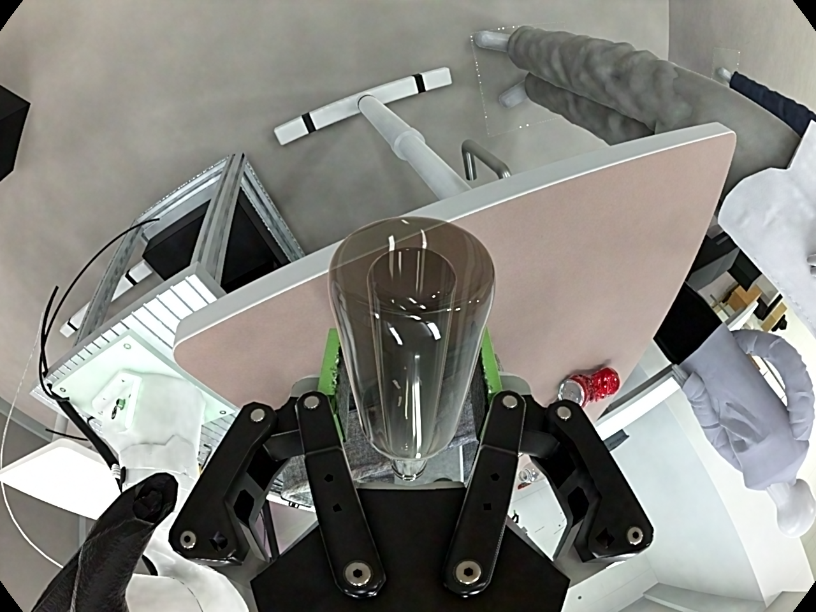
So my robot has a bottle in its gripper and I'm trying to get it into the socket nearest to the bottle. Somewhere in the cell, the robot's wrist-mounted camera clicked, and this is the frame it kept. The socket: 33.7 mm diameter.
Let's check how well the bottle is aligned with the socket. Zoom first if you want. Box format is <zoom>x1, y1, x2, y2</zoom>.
<zoom>320, 390, 490, 560</zoom>
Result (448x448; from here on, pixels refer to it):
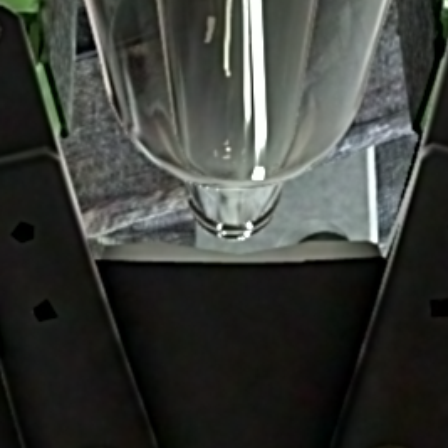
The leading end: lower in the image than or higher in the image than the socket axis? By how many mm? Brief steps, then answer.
Leading end at [233, 200], socket at [313, 257]
Gap along the axis ≈ 129.7 mm
Pushed straight in, it lands at [303, 258]
Its miss has a component of 0.1 px down in the image
Scale that way ≈ 2.26 px/mm
Offset = 0.1 / 2.26 = 0.0 mm
=> 0.0 mm
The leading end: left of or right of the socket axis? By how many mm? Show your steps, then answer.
Leading end at [233, 200], socket at [313, 257]
Gap along the axis ≈ 129.7 mm
Pushed straight in, it lands at [303, 258]
Its miss has a component of 10.0 px left
Scale that way ≈ 2.36 px/mm
Offset = 10.0 / 2.36 = 4.2 mm
=> Left, 4.2 mm
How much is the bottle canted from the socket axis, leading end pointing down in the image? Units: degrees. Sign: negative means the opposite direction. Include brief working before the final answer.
Leading end at [233, 200]
50 mm back along its center line: [234, 140]
If it were straight, that would be at [186, 160]
The difference has a component of 19.1 px up in the image
At about 3.92 px/mm, that's 19.1 / 3.92 = 4.9 mm
Its tail end leans asin(4.9 / 50) = 6° that way, so its leading end points down in the image
=> +6
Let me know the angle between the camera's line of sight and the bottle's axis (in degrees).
17°
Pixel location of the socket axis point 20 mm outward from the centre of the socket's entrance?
[306, 251]
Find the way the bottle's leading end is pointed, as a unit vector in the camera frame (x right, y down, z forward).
[0.00, 0.70, 0.72]
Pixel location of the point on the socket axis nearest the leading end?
[247, 199]
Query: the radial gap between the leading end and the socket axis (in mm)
4.3 mm
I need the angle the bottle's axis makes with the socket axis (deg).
14°
